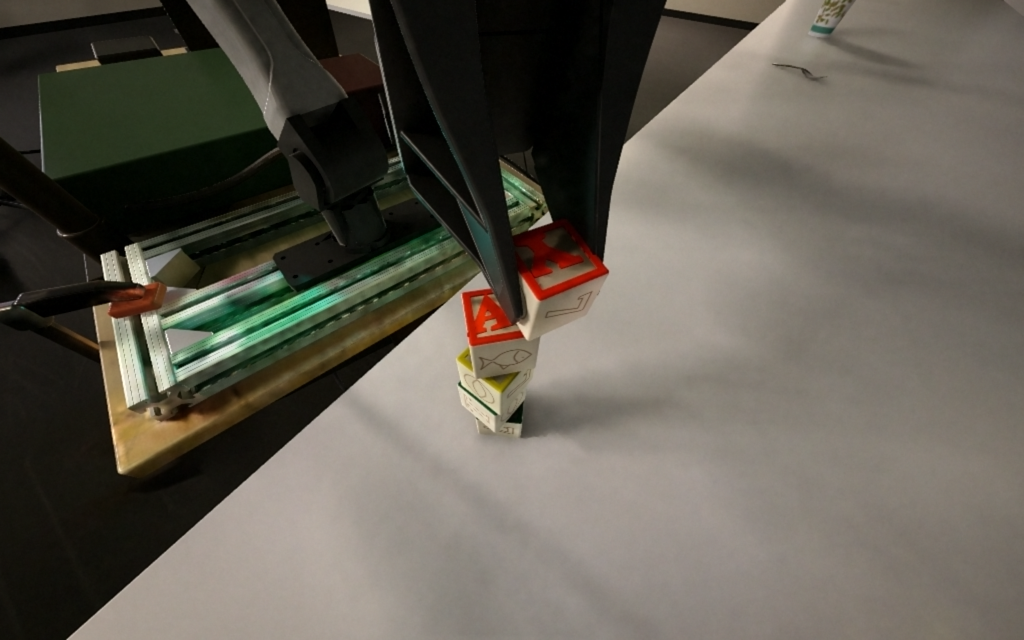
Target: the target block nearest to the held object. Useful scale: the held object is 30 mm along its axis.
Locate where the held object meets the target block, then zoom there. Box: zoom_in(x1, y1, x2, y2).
zoom_in(400, 170, 680, 450)
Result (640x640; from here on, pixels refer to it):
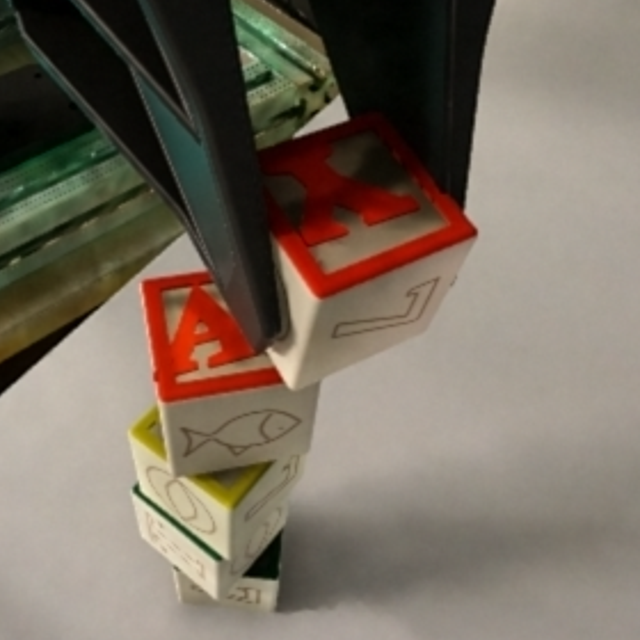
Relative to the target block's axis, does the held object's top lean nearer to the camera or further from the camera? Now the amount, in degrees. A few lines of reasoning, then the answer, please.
If it were straight, the held object would be seen about 41° from end-on
It's seen about 35° from end-on
Its top leans 41 - 35 = 6° nearer to the camera, so its lower end points further from the camera
Final answer: 6° nearer
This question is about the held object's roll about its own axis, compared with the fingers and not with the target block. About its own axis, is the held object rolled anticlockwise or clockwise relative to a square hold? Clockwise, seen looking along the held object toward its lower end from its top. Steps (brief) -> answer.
Across its lower end, its midline runs from (251, 329) to (385, 274)
Square in the fingers, that would run from (247, 321) to (390, 281)
So it's rolled about 7° anticlockwise
Final answer: Anticlockwise
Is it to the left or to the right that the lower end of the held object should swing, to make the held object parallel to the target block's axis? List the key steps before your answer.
Lower end at (320, 301)
30 mm back along its center line: (350, 194)
If it were straight, that would be at (339, 179)
The difference has a component of 11.7 px to the right
At about 6.36 px/mm, that's 11.7 / 6.36 = 1.8 mm
Its top leans asin(1.8 / 30) = 3° that way, so its lower end points to the left
Final answer: Right
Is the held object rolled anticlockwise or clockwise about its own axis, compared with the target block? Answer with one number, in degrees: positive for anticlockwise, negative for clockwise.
16
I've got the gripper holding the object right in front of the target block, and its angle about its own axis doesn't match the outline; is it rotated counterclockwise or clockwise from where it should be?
It's rotated 16° counterclockwise from where it should be.
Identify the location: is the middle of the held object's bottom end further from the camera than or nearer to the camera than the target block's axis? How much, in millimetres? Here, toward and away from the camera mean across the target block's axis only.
5.6 mm further
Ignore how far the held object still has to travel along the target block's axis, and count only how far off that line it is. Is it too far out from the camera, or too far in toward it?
Too far out from the camera, 5.6 mm.
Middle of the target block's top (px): (226, 324)
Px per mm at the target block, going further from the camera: 4.1
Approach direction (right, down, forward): [-0.03, 0.60, 0.80]
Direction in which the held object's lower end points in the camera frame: [-0.08, 0.51, 0.86]
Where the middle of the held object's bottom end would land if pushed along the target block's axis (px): (319, 308)
